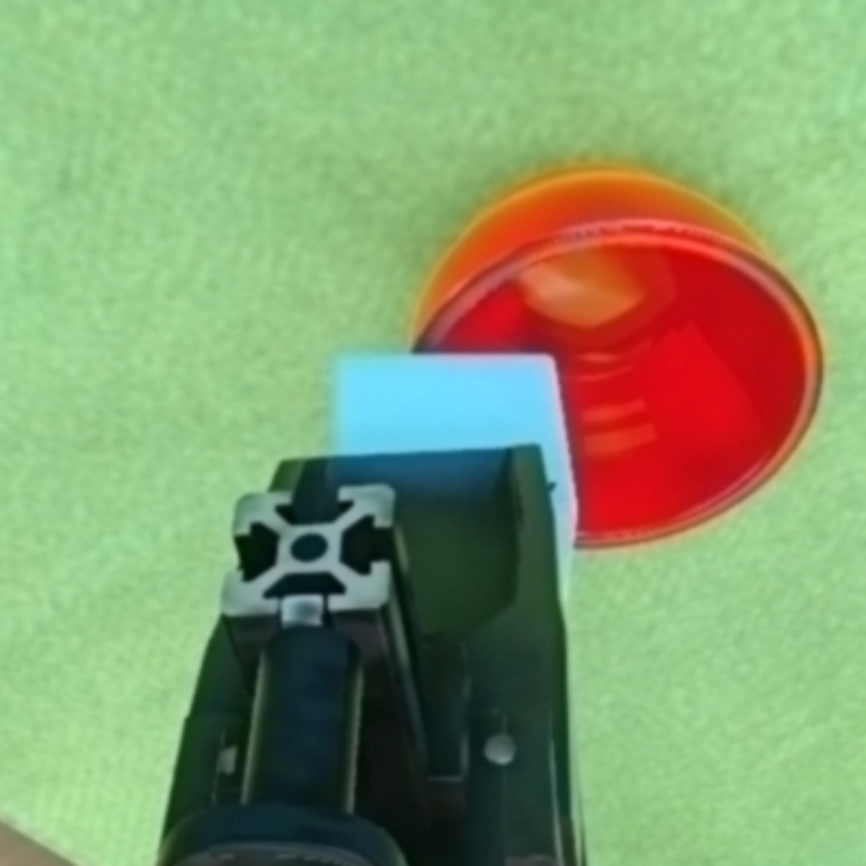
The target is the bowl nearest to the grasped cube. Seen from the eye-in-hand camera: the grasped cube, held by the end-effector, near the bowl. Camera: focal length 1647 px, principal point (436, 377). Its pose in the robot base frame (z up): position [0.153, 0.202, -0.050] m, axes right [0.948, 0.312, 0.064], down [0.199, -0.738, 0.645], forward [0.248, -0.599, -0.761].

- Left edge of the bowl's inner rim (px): (423, 432)
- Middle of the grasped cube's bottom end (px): (439, 434)

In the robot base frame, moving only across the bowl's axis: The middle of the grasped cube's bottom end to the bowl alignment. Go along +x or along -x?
+x
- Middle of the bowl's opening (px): (612, 403)

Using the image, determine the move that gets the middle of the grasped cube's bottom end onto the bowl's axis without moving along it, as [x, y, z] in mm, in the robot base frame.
[18.2, 6.8, 0.0]

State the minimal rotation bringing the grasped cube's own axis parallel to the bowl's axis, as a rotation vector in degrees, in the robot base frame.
[-1, 1, 0]

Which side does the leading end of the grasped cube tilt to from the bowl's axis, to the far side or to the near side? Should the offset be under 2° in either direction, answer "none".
none
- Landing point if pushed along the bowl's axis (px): (437, 415)
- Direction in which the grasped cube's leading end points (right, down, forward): [-0.05, -0.66, 0.75]
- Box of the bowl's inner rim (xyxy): [421, 247, 802, 536]

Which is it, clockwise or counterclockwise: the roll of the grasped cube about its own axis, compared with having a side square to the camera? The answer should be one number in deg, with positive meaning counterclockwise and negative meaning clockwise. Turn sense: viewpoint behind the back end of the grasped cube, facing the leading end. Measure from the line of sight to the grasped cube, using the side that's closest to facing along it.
-5
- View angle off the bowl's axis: 42°
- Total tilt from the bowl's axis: 1°
